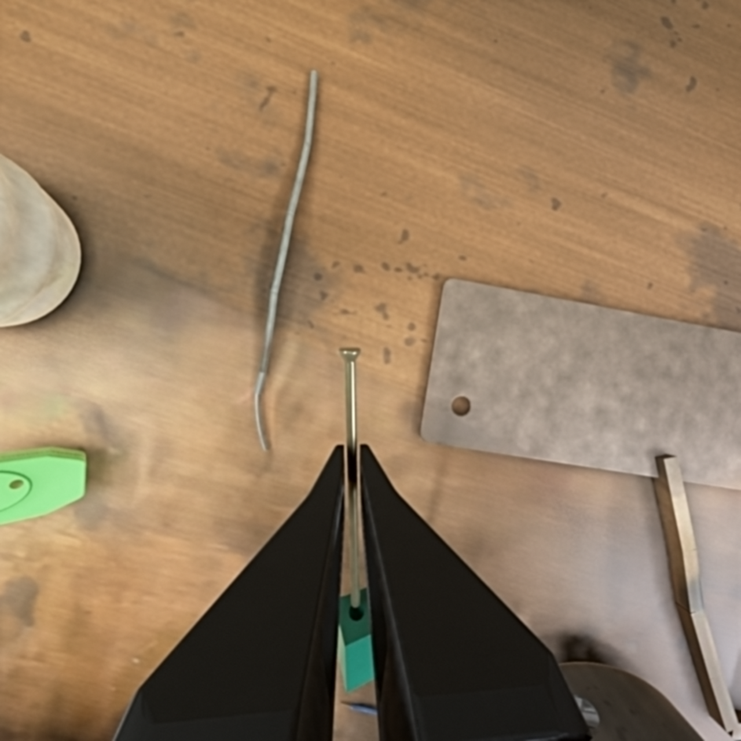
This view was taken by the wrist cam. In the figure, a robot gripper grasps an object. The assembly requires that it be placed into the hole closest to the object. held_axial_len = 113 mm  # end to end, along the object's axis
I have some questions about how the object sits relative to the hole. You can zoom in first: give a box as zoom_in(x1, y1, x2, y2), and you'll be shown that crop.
zoom_in(300, 530, 400, 630)
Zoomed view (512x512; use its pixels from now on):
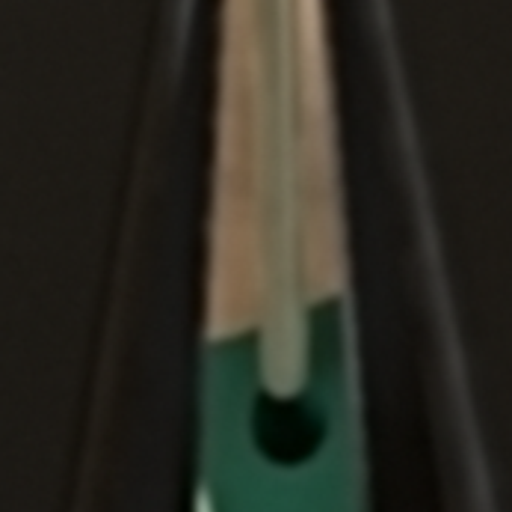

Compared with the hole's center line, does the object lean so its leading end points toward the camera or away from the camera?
Toward

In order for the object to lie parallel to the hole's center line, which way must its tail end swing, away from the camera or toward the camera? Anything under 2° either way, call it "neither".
Toward

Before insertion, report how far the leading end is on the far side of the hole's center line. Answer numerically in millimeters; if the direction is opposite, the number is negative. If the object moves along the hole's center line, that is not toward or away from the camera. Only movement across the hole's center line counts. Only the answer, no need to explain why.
2

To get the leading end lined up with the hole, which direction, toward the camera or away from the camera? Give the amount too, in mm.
Toward, 2 mm

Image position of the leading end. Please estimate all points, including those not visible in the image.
[284, 376]

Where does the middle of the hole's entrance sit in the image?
[289, 418]

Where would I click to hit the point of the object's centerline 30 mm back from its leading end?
[277, 88]

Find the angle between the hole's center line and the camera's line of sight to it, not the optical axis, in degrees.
33°

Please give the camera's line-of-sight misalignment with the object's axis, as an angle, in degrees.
36°

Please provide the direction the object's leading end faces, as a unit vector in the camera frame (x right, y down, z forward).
[0.01, 0.97, 0.23]

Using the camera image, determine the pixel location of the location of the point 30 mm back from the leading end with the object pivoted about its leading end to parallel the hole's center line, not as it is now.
[279, 102]

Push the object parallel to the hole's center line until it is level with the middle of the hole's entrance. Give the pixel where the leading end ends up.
[285, 397]
